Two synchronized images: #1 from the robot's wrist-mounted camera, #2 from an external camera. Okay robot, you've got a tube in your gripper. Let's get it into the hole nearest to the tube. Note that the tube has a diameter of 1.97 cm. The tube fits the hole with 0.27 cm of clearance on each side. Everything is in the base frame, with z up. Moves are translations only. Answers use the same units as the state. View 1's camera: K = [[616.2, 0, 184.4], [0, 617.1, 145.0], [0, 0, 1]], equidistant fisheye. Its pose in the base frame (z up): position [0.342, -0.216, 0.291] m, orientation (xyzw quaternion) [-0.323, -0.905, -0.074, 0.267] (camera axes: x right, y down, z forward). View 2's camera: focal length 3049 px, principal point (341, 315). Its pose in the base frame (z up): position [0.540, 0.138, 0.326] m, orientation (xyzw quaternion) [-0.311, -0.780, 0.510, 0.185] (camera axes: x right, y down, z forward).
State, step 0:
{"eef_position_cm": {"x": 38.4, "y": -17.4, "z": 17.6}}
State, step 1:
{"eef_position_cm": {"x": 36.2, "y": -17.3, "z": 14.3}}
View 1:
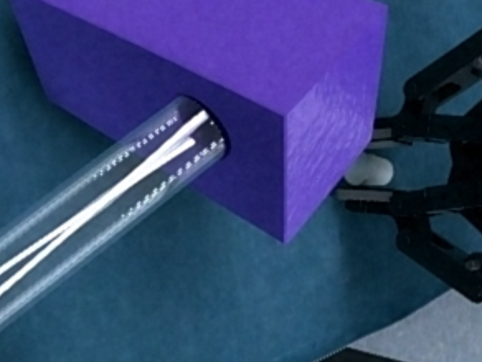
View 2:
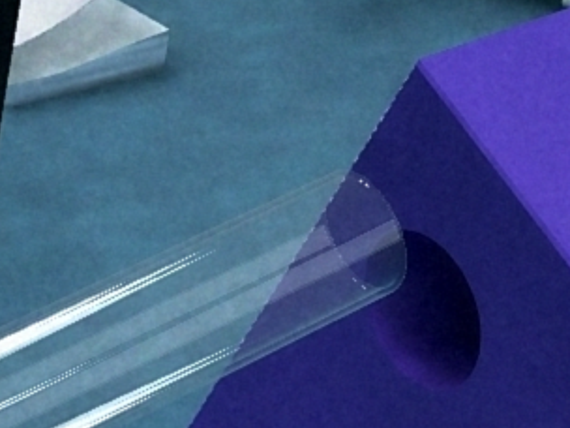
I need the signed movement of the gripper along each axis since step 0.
{"x": -2.2, "y": 0.1, "z": -3.3}
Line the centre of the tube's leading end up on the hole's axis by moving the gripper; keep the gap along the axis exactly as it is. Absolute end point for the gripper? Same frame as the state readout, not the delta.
{"x": 36.2, "y": -16.9, "z": 12.9}
